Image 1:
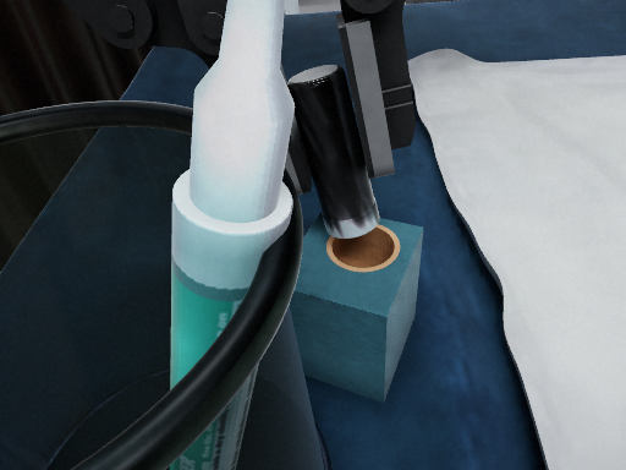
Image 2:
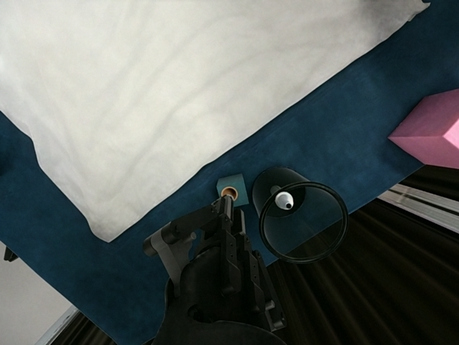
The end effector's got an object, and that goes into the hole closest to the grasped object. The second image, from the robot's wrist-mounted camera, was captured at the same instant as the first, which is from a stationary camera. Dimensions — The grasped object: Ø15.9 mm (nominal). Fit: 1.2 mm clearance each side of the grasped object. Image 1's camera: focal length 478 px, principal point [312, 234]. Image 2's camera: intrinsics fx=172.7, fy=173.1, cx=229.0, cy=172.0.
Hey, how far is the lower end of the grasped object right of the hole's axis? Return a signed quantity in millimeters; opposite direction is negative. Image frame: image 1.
-2.8

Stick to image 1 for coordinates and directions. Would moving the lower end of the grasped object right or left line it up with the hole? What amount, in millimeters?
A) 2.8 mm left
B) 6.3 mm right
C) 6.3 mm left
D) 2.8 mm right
D

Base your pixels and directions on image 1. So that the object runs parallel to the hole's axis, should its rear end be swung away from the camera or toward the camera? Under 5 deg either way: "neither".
Toward

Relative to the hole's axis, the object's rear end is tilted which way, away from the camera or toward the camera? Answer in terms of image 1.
Away

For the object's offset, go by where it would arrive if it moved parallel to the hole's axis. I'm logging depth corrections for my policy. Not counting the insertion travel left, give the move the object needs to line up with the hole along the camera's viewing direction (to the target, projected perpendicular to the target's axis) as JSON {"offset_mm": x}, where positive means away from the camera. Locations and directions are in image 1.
{"offset_mm": -4.4}

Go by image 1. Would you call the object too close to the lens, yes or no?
No
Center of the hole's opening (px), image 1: [362, 245]
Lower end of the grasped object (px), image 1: [352, 223]
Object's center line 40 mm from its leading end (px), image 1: [318, 90]
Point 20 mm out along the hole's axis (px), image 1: [362, 190]
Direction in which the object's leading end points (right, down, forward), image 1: [0.26, 0.82, 0.51]
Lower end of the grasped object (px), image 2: [227, 199]
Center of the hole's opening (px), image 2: [229, 194]
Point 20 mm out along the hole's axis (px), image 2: [229, 200]
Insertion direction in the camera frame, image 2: [0.01, -0.21, 0.98]
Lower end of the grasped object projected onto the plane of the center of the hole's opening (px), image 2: [227, 198]
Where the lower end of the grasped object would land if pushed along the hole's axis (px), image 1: [353, 235]
